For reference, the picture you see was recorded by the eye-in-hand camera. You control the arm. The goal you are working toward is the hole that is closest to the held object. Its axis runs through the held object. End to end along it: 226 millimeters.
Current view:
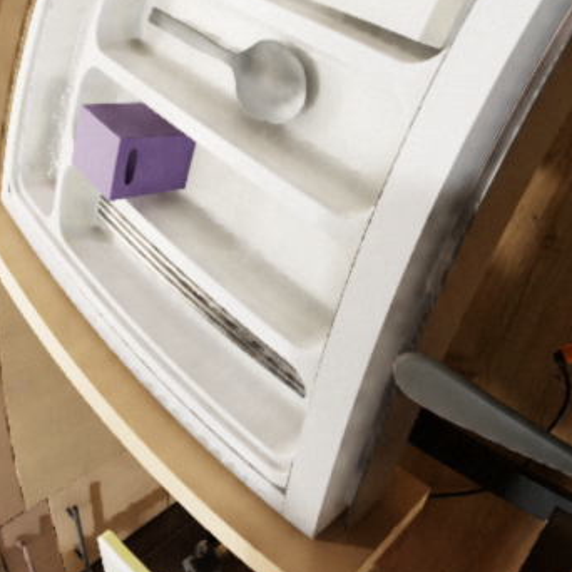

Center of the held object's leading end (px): [394, 362]
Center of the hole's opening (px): [130, 166]
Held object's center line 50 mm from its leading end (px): [514, 431]
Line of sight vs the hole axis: 39°
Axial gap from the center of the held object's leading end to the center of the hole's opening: 195.9 mm
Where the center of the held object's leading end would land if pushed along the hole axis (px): [120, 150]
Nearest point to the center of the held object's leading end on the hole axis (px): [399, 375]

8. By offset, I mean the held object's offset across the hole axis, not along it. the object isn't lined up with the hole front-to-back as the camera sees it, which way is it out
forward, toward the camera

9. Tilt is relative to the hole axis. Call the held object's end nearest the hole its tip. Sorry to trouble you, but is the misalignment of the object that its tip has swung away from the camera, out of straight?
No

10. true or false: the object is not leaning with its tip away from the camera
true
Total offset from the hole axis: 13.8 mm
